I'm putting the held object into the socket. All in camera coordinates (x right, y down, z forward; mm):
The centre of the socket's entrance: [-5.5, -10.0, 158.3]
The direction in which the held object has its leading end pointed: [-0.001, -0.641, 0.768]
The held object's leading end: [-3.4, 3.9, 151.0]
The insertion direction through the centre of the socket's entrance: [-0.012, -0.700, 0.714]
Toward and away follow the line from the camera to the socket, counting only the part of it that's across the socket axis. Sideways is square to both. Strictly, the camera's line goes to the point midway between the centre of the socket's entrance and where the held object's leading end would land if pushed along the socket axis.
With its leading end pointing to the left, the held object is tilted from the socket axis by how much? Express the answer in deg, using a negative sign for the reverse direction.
-1
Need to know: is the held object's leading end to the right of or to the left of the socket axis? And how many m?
right, 0.0020 m
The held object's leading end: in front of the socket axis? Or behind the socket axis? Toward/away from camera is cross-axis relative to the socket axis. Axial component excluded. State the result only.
behind
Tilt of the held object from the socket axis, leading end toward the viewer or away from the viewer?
away
